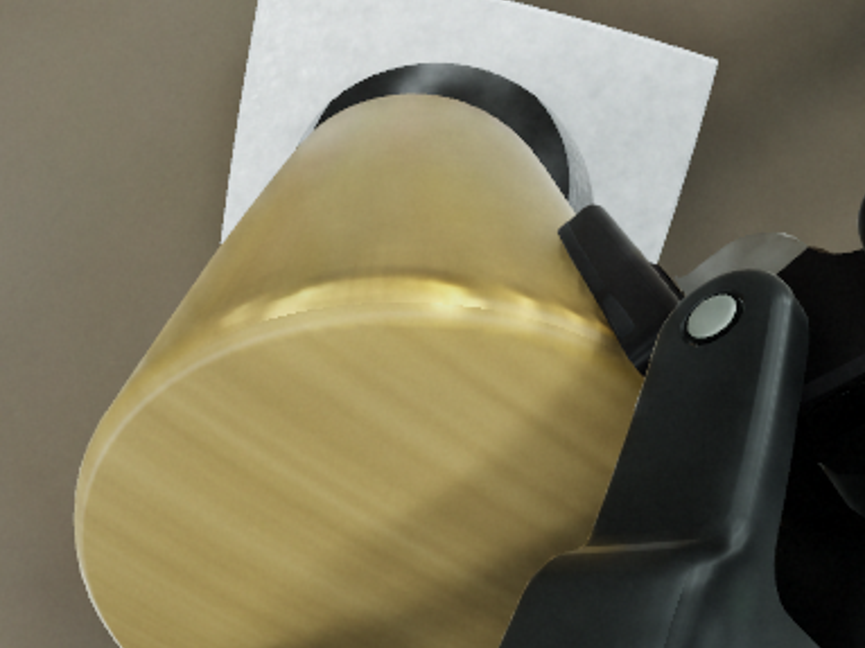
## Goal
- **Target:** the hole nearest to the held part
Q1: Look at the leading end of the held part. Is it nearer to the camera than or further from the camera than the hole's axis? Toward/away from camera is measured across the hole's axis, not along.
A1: further

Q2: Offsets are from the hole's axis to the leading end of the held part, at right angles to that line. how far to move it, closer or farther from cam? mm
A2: closer, 5 mm

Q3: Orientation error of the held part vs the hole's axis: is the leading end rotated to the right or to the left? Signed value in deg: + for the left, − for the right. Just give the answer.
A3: 1

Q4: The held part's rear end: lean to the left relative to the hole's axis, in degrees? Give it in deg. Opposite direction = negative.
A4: -1

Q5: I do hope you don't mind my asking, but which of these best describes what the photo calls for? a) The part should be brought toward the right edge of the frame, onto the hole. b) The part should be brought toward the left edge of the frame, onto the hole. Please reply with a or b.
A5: a

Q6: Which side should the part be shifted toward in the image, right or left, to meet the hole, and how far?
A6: Right, 6 mm

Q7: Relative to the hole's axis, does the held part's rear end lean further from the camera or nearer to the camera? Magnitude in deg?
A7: 0°
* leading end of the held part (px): [414, 237]
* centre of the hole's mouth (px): [438, 219]
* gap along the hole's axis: 2 mm
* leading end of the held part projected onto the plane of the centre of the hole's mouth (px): [414, 236]
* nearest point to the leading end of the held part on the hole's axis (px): [438, 220]
